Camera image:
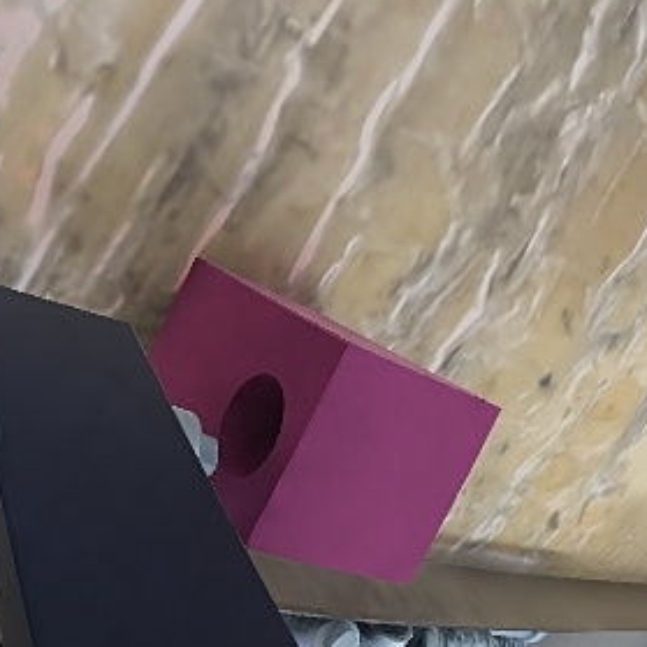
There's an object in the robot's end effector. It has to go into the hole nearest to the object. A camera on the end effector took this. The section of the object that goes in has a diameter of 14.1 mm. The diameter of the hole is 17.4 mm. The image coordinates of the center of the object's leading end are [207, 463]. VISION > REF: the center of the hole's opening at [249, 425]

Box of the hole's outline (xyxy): [217, 373, 284, 478]
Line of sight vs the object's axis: 68°
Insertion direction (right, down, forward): [0.81, 0.42, 0.40]
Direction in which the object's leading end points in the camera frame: [0.88, 0.38, 0.28]
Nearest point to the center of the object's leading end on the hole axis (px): [228, 418]
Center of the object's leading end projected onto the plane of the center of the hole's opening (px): [228, 470]

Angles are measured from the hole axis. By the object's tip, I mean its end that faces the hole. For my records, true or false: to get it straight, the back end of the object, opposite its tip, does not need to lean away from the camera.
True

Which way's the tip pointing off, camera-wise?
Toward the camera.

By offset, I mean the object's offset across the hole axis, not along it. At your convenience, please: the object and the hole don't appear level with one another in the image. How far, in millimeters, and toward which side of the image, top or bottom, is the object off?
Toward the bottom, 7.8 mm

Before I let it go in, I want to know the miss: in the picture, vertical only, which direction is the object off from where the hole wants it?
Down

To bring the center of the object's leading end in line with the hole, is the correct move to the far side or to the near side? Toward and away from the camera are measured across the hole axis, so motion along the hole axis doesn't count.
Near side

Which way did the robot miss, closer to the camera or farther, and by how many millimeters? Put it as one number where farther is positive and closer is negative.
+1.6 mm
